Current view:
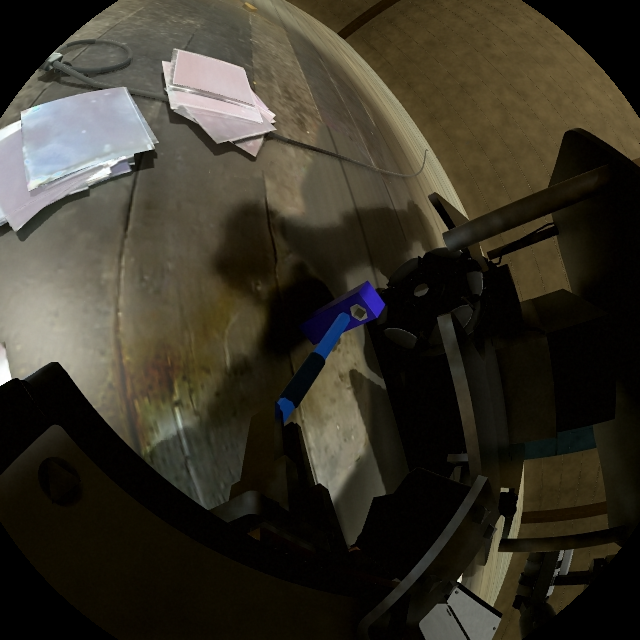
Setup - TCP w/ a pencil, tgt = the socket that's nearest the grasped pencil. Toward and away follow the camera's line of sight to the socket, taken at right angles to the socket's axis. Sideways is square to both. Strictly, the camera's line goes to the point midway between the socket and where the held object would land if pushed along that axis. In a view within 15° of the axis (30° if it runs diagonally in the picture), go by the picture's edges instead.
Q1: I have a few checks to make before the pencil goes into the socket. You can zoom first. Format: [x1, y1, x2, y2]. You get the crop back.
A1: [300, 260, 400, 360]
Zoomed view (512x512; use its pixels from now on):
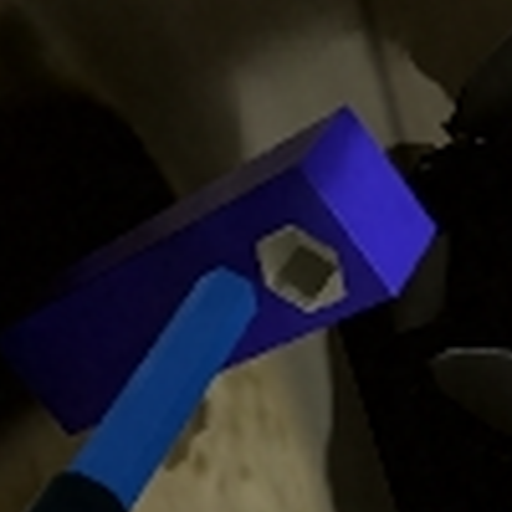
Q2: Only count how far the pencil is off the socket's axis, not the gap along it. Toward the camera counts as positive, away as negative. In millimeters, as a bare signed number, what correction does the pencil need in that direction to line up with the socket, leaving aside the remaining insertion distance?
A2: -3.1
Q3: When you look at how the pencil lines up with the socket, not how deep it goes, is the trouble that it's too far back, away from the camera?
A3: No
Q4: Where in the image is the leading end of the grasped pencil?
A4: [228, 293]
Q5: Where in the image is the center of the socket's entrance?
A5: [300, 269]
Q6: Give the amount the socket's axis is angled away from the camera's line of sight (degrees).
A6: 40.9°
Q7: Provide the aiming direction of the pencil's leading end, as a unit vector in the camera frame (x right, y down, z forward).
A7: [0.45, -0.59, 0.67]
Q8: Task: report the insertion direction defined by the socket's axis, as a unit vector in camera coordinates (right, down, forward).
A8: [0.49, -0.55, 0.67]
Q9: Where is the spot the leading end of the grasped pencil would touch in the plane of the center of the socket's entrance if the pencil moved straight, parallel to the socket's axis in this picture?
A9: [277, 232]
